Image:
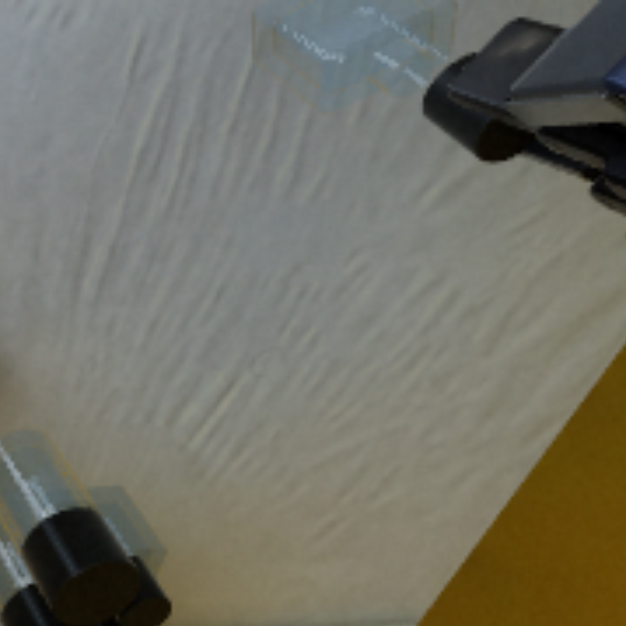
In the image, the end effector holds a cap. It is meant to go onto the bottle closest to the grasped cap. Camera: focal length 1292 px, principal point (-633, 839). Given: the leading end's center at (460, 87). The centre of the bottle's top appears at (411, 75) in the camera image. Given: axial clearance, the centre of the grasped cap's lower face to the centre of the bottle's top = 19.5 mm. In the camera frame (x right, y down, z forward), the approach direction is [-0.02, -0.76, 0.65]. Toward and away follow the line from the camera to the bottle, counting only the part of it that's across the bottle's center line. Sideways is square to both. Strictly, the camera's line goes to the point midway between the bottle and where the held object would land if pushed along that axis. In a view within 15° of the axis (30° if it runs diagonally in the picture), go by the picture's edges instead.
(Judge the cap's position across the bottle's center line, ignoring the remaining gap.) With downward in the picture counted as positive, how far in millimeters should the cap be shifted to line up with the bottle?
+3.8 mm
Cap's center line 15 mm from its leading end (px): (490, 109)
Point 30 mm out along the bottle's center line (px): (468, 114)
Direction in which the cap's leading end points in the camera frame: [-0.04, -0.78, 0.63]
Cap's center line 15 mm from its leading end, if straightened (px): (491, 107)
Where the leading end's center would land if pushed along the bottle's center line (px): (423, 63)
